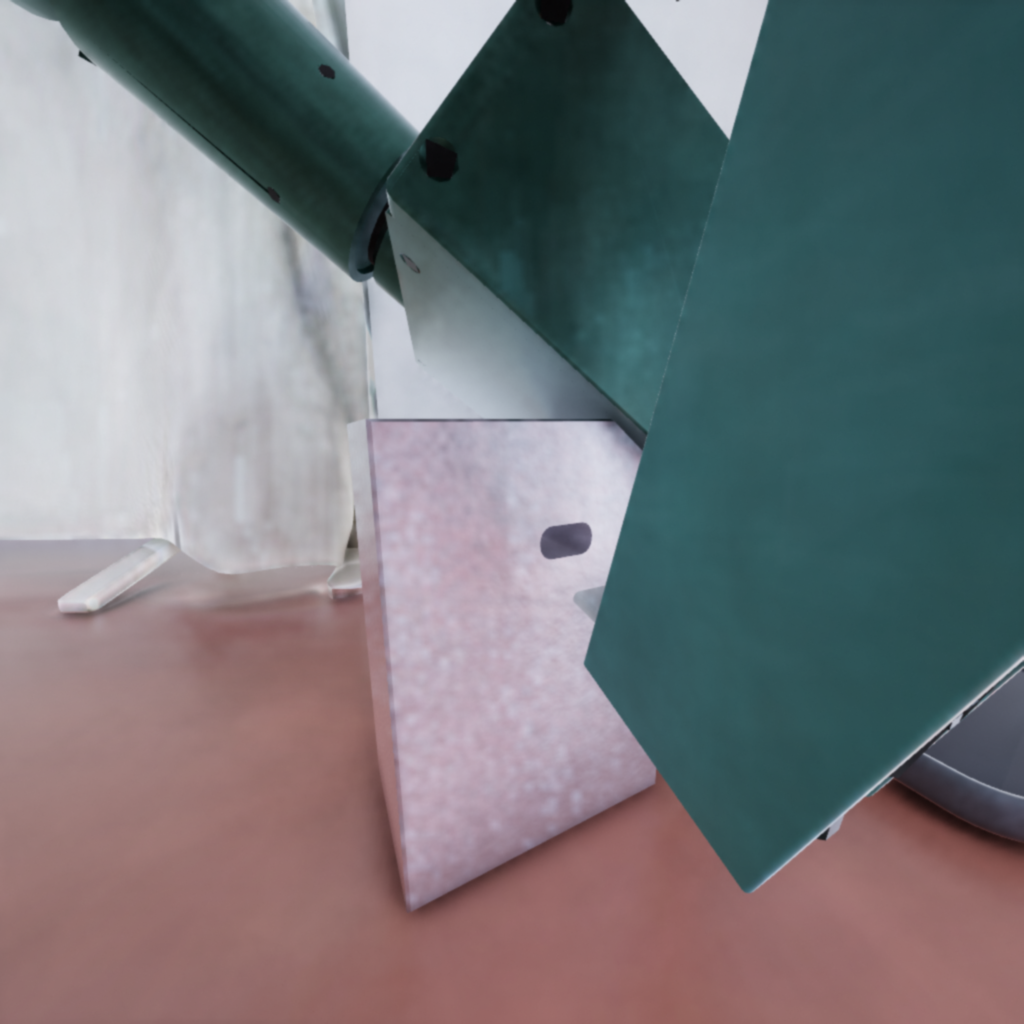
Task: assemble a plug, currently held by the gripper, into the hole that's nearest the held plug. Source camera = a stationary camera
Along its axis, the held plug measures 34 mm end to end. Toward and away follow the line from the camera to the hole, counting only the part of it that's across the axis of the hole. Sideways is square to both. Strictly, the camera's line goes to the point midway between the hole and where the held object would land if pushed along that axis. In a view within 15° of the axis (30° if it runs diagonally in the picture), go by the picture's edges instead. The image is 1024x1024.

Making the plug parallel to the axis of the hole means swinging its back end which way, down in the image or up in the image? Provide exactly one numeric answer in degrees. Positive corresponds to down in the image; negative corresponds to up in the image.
-10
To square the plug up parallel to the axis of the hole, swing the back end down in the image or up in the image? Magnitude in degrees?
Up, 10°
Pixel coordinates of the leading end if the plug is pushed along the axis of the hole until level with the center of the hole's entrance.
(558, 573)
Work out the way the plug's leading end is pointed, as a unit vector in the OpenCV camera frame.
[-0.43, -0.38, 0.82]
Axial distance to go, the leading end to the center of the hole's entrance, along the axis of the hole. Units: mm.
10.8 mm
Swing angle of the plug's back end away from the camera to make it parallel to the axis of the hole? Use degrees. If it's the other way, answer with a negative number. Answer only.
-6
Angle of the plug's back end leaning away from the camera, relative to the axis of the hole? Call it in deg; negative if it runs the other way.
6
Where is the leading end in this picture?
(592, 593)
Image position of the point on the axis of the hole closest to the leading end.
(602, 555)
